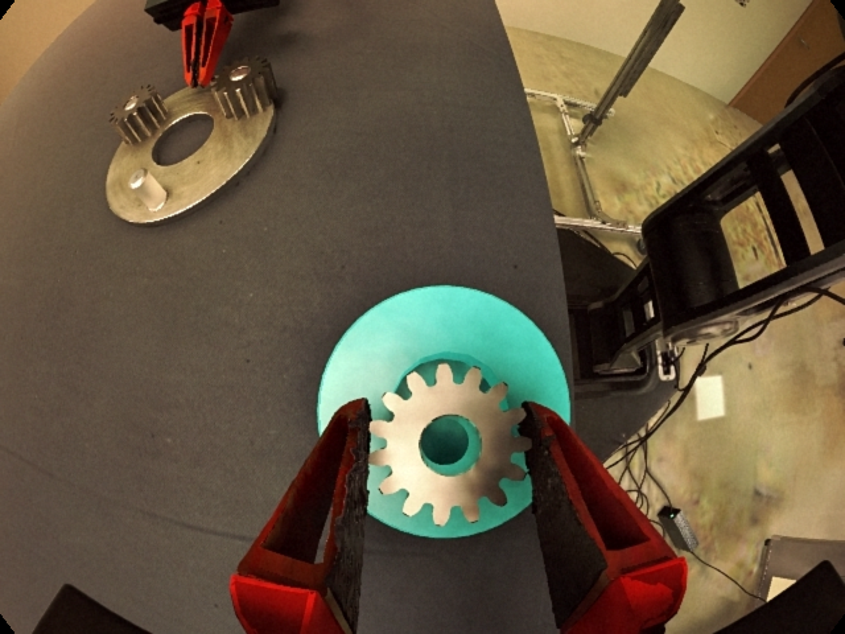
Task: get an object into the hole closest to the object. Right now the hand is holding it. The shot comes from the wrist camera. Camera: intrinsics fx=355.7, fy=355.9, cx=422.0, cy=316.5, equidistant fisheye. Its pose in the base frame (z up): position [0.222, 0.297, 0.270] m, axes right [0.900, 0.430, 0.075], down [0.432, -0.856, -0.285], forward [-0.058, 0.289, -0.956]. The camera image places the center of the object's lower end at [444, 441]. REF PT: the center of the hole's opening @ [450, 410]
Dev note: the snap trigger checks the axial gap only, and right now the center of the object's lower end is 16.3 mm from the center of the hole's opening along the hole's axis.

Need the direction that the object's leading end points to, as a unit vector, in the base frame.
[0.08, 0.01, -1.00]
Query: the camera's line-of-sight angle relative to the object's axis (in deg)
4 degrees
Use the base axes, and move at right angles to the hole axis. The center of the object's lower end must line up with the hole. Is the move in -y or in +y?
+y
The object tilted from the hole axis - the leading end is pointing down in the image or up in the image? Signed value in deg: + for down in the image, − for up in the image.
1
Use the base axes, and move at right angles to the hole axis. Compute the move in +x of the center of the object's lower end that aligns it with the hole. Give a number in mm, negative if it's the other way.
-0.5
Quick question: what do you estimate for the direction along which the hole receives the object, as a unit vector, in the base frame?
[0.00, 0.00, -1.00]
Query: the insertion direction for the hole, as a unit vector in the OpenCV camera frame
[-0.08, 0.28, 0.96]
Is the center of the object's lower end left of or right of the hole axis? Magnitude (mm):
left, 4.4 mm
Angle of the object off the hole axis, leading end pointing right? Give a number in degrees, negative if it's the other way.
5
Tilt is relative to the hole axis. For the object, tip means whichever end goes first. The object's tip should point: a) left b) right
a
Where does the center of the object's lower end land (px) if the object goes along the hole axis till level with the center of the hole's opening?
[438, 439]
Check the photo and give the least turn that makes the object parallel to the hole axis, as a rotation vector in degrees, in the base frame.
[-1, 5, 0]
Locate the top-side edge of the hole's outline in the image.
[449, 351]
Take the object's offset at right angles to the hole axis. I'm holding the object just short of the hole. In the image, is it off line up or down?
down
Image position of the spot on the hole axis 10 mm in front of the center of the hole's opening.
[455, 409]
